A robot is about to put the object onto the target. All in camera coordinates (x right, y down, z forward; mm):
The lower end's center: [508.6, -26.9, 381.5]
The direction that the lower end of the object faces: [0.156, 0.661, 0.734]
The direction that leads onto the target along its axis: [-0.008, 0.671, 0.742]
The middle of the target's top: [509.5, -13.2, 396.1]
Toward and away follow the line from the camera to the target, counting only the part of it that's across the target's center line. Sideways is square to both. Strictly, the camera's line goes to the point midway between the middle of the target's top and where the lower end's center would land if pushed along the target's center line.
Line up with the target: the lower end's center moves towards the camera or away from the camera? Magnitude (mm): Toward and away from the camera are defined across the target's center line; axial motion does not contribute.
away, 0.7 mm

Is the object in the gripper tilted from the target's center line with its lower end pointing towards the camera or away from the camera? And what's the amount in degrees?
away, 8 deg

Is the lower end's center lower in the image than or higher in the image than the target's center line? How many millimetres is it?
higher, 0.8 mm

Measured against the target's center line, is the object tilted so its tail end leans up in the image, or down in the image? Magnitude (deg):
up, 4 deg
